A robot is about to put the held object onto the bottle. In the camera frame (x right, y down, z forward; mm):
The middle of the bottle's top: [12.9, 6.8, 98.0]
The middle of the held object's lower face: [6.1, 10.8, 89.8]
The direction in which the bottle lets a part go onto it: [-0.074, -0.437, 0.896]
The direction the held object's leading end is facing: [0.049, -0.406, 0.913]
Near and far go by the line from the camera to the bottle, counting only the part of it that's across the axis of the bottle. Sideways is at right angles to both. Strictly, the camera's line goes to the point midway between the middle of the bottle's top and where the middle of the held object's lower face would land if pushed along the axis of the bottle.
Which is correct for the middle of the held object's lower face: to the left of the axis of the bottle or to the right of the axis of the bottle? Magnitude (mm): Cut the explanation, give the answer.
Left, 7.2 mm

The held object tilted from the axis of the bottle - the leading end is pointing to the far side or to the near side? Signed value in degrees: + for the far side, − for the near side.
4

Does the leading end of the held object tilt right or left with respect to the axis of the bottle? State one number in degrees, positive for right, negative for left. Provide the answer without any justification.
6
